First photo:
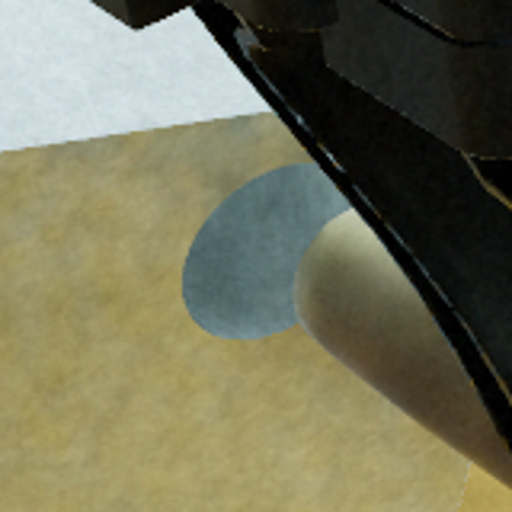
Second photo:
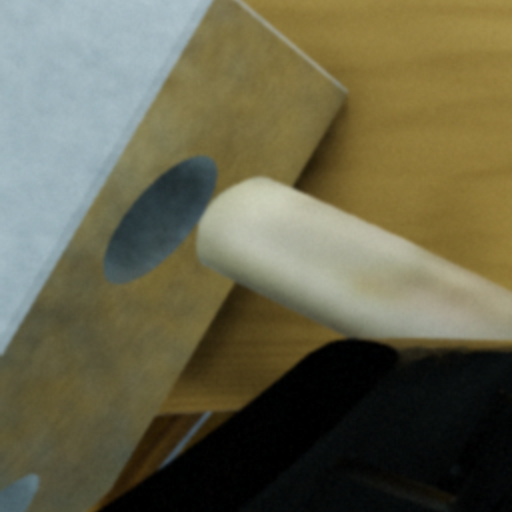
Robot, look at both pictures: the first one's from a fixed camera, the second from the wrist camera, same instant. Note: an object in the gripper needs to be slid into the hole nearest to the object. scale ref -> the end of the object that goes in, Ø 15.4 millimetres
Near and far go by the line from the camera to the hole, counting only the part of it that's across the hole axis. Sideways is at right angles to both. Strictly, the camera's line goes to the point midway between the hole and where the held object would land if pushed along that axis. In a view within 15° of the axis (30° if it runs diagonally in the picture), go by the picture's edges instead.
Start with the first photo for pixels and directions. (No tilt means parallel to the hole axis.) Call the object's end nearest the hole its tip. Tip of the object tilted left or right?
Left

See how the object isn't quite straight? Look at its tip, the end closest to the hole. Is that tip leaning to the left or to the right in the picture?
Left

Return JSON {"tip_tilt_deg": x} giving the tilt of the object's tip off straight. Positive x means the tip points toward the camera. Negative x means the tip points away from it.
{"tip_tilt_deg": -6.9}

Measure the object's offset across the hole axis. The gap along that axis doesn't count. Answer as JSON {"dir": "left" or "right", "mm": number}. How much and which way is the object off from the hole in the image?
{"dir": "right", "mm": 3.7}
